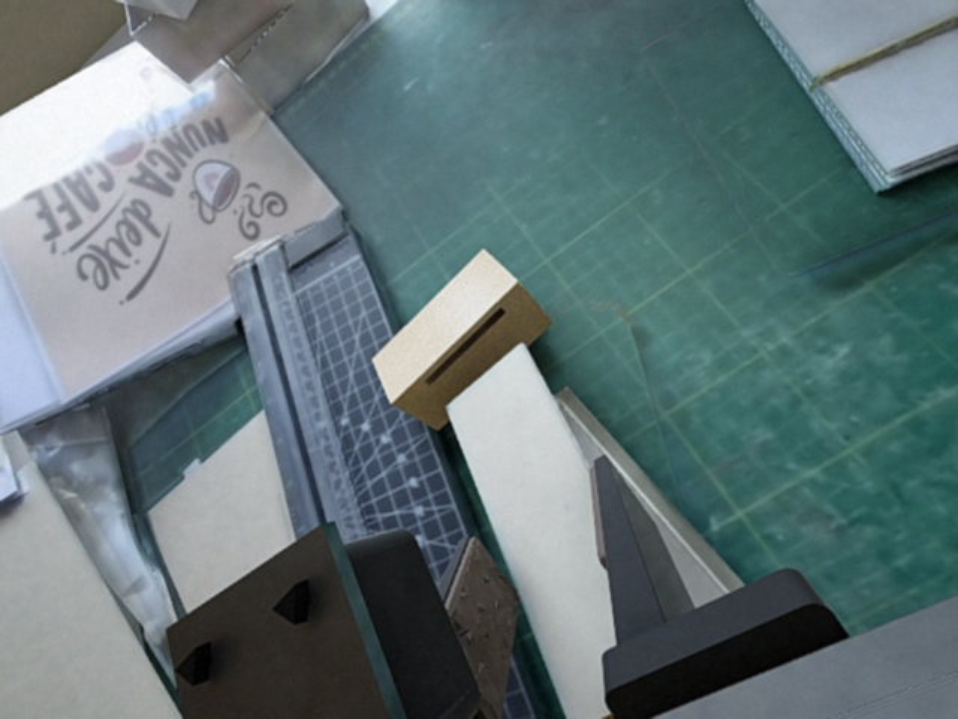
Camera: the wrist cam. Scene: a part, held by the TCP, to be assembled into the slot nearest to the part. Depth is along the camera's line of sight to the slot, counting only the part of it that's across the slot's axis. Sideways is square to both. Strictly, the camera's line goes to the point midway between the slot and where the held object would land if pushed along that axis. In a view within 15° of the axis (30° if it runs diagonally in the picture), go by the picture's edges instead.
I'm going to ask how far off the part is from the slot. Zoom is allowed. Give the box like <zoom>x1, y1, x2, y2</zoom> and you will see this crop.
<zoom>370, 230, 830, 690</zoom>
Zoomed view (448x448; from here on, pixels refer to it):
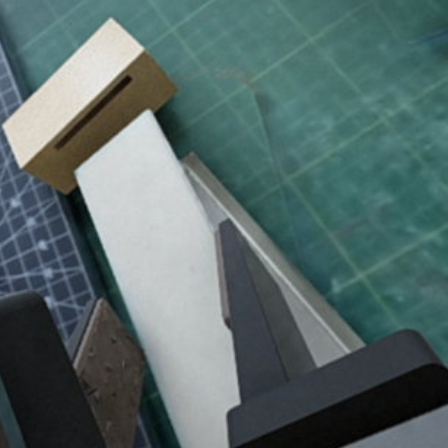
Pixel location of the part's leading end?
(109,141)
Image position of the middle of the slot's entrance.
(92,113)
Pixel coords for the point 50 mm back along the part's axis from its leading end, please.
(163,256)
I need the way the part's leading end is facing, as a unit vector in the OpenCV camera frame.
[-0.35, -0.75, 0.56]
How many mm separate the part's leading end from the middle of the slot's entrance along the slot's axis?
16.2 mm
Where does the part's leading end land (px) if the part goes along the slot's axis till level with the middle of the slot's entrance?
(94,118)
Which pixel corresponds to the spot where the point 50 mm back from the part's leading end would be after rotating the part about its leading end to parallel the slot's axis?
(174,233)
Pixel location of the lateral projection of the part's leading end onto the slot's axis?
(107,135)
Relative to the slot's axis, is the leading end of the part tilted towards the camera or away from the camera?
Towards
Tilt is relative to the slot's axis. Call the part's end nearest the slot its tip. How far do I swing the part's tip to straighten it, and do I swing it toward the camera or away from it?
12°, away from the camera
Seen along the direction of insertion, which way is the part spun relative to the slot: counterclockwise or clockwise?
It's spun counterclockwise.
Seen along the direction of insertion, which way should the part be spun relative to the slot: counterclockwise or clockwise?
It should be spun clockwise.
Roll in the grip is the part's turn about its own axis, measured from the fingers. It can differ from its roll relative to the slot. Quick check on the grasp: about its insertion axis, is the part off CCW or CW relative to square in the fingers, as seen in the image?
CCW
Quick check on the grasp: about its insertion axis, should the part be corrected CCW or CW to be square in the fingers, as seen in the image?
CW
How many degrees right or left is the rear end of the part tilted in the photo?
9° left.
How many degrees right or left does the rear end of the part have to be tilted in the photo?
9° right.
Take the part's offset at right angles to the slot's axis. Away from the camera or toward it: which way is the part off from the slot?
away
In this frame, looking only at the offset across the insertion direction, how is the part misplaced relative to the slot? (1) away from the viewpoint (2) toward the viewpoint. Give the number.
1
